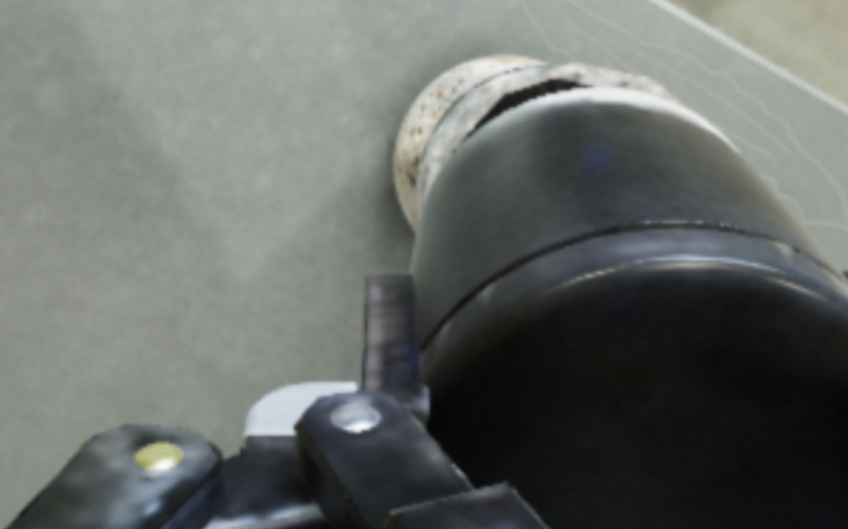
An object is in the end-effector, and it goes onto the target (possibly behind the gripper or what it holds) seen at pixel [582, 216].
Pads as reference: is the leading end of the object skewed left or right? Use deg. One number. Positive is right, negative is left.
0

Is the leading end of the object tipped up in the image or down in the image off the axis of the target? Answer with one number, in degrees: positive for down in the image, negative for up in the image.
-26

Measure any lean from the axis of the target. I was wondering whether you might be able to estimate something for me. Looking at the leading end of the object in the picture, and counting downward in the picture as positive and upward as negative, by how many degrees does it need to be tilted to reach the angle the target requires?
+26°

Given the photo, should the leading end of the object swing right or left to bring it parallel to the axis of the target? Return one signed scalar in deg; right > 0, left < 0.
+1

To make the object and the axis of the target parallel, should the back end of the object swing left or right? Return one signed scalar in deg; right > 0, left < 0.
-1

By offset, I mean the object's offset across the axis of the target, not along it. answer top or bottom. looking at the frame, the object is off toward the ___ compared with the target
bottom

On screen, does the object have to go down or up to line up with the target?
Up
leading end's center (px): (586, 239)
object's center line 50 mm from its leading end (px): (651, 478)
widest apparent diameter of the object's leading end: 343 px
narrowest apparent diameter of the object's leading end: 287 px

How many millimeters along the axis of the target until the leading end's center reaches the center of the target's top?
Unclear from nearly end-on: probably 0 to 20 mm. A side view would settle it.
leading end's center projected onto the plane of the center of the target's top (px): (572, 227)
